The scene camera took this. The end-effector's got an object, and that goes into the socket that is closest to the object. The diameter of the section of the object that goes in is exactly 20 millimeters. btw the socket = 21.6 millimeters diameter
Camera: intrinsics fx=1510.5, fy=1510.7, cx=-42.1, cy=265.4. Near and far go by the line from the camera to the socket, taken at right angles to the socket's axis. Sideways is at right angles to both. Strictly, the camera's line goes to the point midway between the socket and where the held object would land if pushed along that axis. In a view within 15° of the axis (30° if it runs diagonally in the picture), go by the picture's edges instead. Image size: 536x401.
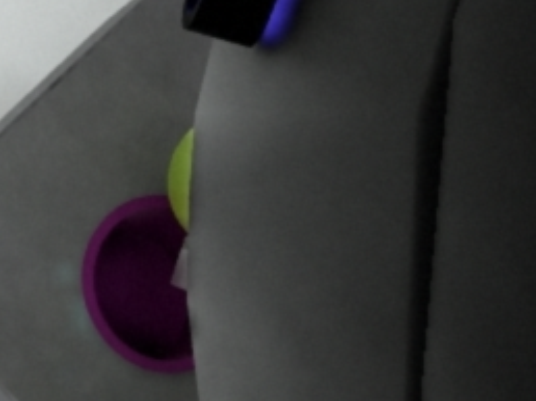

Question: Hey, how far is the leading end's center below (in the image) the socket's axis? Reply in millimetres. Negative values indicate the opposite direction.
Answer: -9
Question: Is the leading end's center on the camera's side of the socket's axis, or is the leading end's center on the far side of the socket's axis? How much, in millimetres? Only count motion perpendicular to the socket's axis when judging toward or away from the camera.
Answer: 12 mm to the far side
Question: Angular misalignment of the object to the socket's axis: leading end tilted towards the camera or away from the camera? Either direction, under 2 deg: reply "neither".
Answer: away
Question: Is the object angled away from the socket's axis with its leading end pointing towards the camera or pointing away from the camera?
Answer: away
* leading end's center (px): (239, 181)
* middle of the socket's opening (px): (165, 283)
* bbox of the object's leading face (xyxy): [167, 109, 310, 253]
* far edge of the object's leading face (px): (307, 156)
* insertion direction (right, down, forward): [-0.33, 0.19, 0.93]
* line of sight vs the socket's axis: 29 deg
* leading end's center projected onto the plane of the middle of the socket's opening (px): (211, 195)
